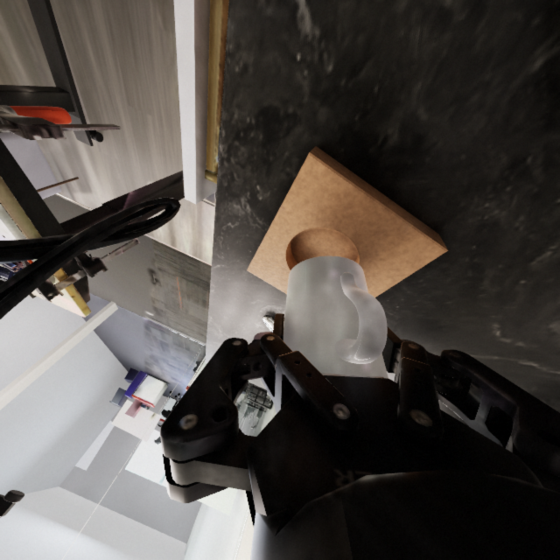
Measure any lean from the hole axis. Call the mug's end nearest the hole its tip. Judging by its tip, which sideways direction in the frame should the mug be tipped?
Right

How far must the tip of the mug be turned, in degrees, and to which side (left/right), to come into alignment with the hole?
13 degrees, right

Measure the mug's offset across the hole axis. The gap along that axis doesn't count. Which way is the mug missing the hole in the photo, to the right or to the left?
It's missing it to the right.

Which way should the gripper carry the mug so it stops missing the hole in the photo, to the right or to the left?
It should carry it to the left.

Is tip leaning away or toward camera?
toward
